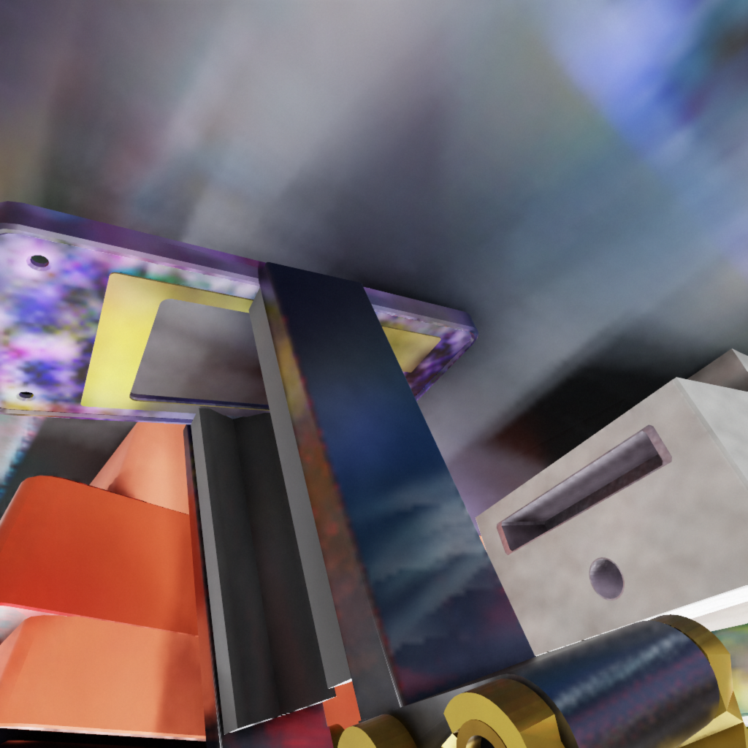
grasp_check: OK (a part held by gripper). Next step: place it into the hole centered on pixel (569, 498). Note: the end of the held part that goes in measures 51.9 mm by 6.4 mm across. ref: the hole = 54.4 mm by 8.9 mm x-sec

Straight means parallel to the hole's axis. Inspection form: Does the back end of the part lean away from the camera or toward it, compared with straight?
The back end leans 5° toward the camera.

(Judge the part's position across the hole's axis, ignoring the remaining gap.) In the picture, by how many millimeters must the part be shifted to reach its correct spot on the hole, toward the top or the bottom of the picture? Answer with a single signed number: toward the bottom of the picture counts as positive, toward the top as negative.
+28.9 mm

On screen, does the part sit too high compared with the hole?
Yes

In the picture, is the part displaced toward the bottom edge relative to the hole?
No

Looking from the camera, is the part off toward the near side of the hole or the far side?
Far side

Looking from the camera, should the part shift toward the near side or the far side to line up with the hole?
Near side
